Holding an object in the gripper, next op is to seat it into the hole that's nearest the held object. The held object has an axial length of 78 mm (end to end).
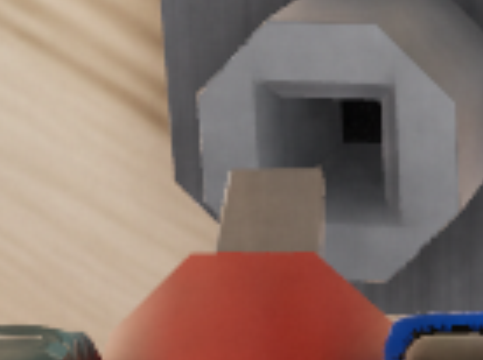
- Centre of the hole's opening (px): [327, 153]
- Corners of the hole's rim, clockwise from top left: [258, 86], [389, 90], [395, 221], [266, 215]
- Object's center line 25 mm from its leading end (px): [264, 326]
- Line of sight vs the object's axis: 20°
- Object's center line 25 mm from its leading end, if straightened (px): [168, 309]
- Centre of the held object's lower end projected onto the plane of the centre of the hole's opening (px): [329, 155]
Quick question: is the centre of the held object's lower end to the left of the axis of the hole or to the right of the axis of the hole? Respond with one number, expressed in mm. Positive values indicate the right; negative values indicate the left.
0.2
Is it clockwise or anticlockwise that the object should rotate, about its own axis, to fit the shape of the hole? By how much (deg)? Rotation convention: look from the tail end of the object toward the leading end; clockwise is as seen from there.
Anticlockwise, 2°
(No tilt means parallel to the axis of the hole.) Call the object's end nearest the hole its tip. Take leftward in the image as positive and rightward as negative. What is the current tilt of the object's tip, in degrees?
16°
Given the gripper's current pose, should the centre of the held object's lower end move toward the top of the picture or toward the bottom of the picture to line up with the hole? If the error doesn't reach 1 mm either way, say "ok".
ok
